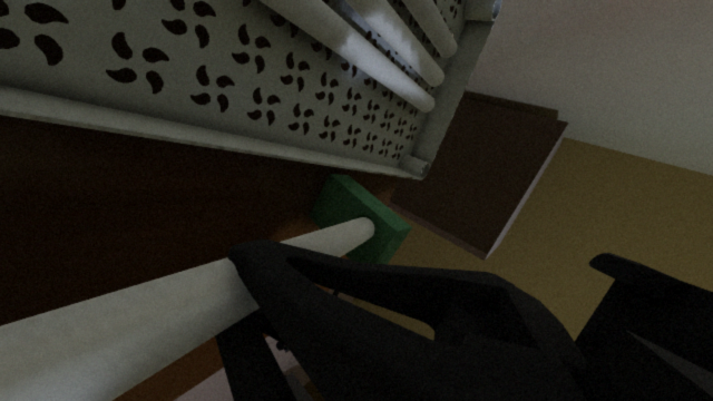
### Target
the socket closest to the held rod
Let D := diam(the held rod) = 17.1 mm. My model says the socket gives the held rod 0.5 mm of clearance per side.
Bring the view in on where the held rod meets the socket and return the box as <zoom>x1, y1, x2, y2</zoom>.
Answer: <zoom>290, 160, 410, 280</zoom>
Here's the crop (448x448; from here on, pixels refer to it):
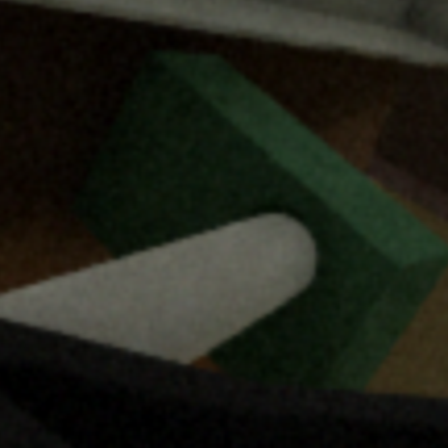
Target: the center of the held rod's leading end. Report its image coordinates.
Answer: (275, 256)
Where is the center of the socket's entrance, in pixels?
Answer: (276, 247)
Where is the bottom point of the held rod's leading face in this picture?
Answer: (283, 299)
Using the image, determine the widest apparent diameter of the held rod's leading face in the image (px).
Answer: 87 px
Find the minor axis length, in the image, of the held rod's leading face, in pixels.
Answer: 81 px
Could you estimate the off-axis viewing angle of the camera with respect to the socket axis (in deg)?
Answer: 35°
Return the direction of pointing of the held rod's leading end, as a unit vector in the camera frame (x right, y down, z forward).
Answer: [0.32, -0.03, 0.95]
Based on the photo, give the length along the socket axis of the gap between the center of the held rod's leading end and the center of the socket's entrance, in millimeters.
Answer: 5.3 mm
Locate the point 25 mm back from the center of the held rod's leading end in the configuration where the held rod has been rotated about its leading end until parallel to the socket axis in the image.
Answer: (196, 271)
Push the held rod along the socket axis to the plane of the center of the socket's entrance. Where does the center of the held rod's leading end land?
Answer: (289, 253)
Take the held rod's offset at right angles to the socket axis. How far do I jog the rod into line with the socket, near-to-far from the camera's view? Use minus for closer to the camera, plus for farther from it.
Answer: +3.0 mm
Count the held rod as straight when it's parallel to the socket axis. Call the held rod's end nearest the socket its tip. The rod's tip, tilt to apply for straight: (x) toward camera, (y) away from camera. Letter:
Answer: x
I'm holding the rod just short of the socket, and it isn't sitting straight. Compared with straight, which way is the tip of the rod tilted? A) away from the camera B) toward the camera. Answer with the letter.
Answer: A
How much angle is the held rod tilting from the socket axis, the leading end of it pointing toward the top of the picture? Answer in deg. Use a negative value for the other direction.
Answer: 4
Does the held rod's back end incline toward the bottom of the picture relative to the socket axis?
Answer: Yes
